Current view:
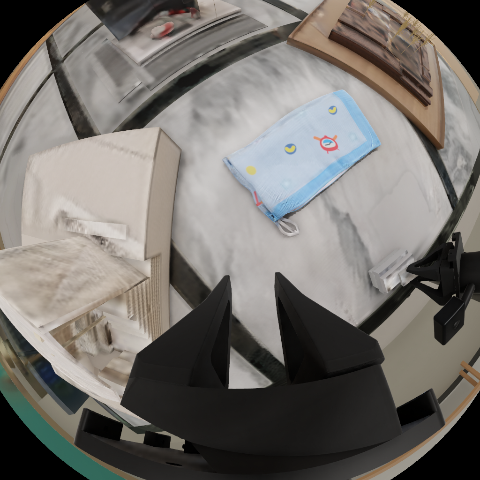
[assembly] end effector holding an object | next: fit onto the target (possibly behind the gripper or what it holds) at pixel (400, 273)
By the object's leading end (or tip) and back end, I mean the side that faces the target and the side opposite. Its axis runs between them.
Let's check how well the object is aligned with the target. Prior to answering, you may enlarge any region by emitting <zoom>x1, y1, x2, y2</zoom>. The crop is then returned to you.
<zoom>350, 220, 450, 320</zoom>
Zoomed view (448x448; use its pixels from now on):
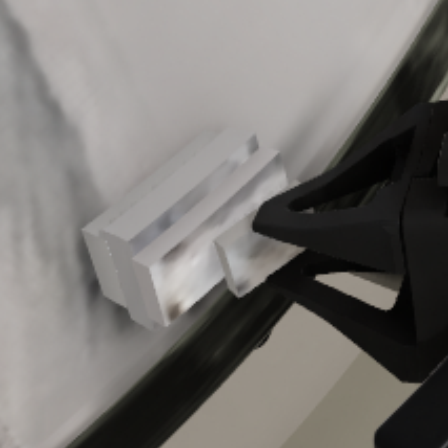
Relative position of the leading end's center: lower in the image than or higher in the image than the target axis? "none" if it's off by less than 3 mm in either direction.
Higher
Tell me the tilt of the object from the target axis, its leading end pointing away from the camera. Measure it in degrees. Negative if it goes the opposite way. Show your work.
Leading end at (262, 234)
10 mm back along its center line: (275, 244)
If it were straight, that would be at (279, 241)
The difference has a component of 2.7 px nearer to the camera
At about 1.5 px/mm, that's 2.7 / 1.5 = 1.8 mm
Its back end leans asin(1.8 / 10) = 10° that way, so its leading end points further from the camera
So: 10
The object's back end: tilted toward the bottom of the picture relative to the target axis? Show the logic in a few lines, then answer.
Leading end at (262, 234)
10 mm back along its center line: (275, 244)
If it were straight, that would be at (279, 241)
The difference has a component of 4.8 px toward the bottom of the picture
At about 2.7 px/mm, that's 4.8 / 2.7 = 1.8 mm
Its back end leans asin(1.8 / 10) = 10° that way, so its leading end points toward the top of the picture
So: Yes
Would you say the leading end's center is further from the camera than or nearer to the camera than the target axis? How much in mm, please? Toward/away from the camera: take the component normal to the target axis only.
Further, 13.1 mm
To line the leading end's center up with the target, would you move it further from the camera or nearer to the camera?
Nearer
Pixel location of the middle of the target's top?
(227, 238)
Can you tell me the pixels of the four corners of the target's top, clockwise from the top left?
(148, 267), (280, 150), (294, 211), (165, 328)
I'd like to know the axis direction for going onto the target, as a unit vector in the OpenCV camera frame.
[0.04, -0.10, 0.99]
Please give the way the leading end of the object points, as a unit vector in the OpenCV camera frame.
[0.26, -0.22, 0.94]
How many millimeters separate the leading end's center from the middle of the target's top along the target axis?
7.1 mm
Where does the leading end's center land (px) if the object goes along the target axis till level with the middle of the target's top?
(251, 230)
